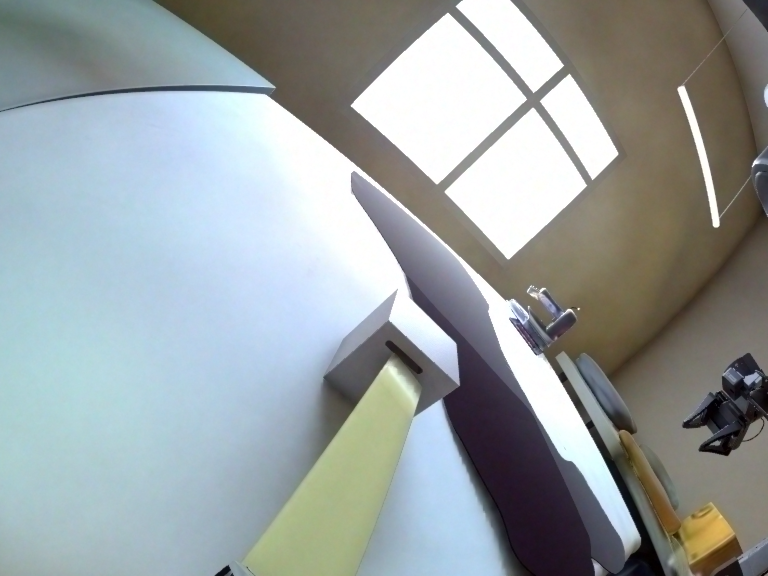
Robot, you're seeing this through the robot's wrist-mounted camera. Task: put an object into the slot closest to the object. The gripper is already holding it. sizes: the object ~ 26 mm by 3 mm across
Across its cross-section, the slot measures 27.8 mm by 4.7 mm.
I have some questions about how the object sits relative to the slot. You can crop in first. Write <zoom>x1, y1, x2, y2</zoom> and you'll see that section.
<zoom>250, 270, 470, 490</zoom>
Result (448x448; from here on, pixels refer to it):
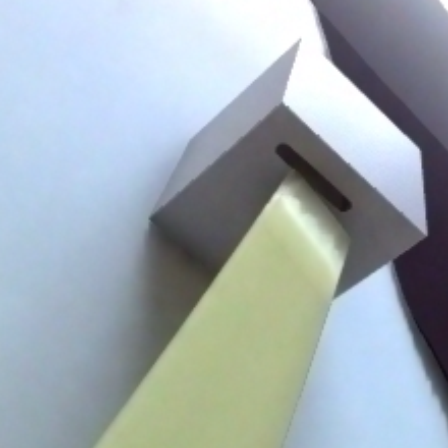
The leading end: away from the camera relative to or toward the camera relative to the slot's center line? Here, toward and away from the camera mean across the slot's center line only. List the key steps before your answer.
Leading end at [320, 207], slot at [314, 178]
Gap along the axis ≈ 4.9 mm
Pushed straight in, it lands at [321, 197]
Its miss has a component of 17.8 px away from the camera
Scale that way ≈ 3.05 px/mm
Offset = 17.8 / 3.05 = 5.8 mm
So: Away
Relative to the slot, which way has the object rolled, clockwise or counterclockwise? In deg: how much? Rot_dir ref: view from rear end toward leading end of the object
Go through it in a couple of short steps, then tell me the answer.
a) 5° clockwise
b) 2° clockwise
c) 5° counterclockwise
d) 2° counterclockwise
Across its leading end, its midline runs from [291, 170] to [348, 243]
Matched to the slot, that would run from [287, 172] to [352, 241]
So it's rolled about 5° clockwise
So: a
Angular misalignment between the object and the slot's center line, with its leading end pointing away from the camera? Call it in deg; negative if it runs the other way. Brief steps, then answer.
If it were straight, the object would be seen about 34° from end-on
It's seen about 23° from end-on
Its rear end leans 34 - 23 = 11° toward the camera, so its leading end points away from the camera
So: 11
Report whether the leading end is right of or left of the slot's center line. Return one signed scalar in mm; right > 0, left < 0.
2.9
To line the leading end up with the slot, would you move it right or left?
Left
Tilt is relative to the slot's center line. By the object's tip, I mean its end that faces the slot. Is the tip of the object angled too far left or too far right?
Too far right
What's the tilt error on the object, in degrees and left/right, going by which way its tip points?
6° right
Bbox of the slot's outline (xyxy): [275, 143, 351, 211]
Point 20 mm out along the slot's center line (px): [306, 220]
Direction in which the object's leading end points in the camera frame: [0.23, -0.12, 0.97]
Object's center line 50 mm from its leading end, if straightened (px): [299, 335]
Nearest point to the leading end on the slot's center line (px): [312, 188]
